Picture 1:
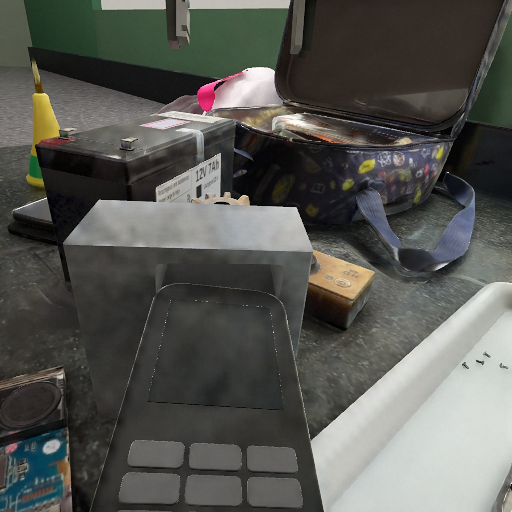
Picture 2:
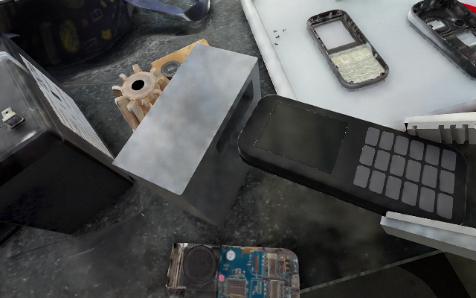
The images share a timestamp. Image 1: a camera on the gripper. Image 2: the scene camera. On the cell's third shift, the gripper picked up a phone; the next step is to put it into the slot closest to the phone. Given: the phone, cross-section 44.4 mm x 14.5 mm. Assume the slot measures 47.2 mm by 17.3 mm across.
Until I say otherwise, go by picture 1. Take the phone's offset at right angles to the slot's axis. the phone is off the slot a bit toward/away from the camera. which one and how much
away, 3.1 mm
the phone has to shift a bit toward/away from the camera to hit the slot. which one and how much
toward, 3.1 mm
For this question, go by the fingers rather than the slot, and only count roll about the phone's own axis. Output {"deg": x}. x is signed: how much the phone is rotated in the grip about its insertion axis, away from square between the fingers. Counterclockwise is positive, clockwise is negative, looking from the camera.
{"deg": -7}
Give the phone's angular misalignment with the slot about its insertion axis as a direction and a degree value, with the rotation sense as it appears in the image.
clockwise 7 deg
